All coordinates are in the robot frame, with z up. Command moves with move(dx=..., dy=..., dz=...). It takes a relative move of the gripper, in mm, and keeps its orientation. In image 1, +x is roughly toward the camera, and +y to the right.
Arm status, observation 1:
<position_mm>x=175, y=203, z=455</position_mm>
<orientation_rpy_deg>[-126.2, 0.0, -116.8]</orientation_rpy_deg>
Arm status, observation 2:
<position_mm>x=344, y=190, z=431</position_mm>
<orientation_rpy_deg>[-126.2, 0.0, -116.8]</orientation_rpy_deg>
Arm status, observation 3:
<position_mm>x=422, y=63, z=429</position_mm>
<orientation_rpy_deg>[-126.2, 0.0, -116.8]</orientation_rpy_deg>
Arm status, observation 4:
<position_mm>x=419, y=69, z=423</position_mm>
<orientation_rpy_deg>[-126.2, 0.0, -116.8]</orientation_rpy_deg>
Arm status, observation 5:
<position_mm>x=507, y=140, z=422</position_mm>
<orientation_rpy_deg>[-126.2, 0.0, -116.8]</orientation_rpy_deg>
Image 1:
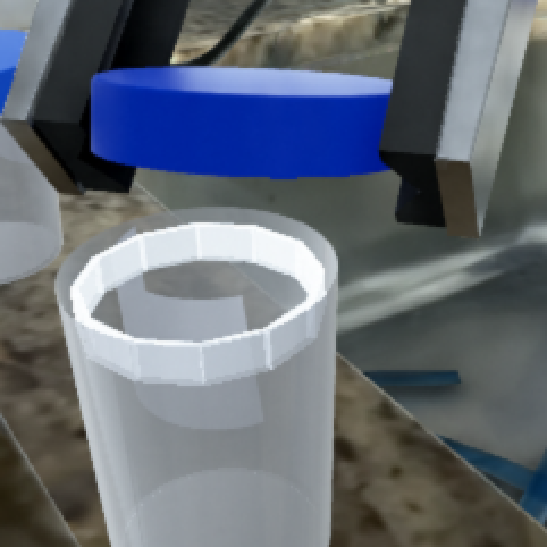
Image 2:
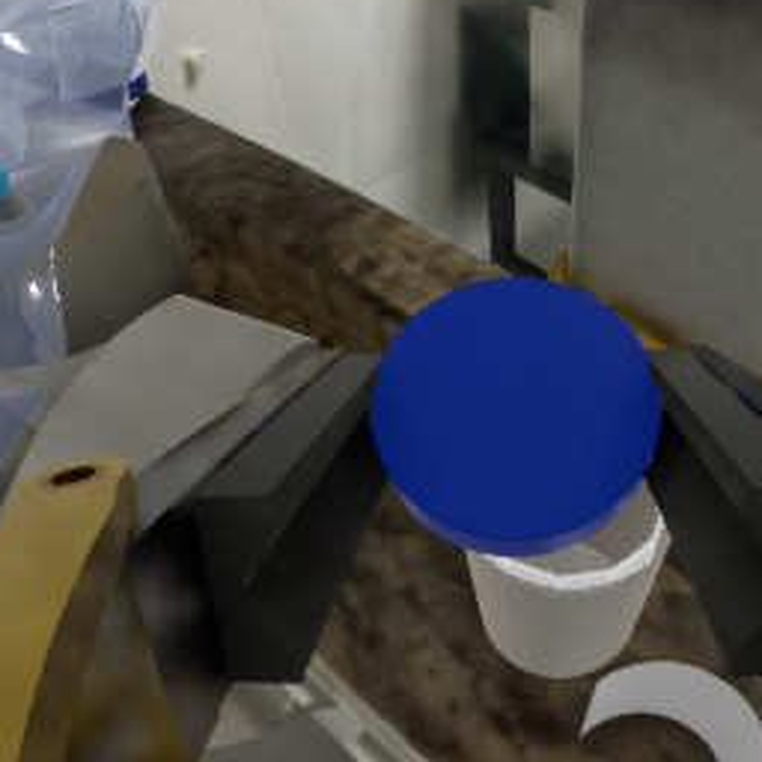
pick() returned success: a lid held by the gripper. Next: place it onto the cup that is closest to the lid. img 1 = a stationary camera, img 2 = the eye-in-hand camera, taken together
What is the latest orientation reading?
[-126.2, 0.0, -116.8]
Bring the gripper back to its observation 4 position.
move(dx=-88, dy=-71, dz=1)
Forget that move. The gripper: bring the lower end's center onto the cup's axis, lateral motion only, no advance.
move(dx=-4, dy=-9, dz=0)
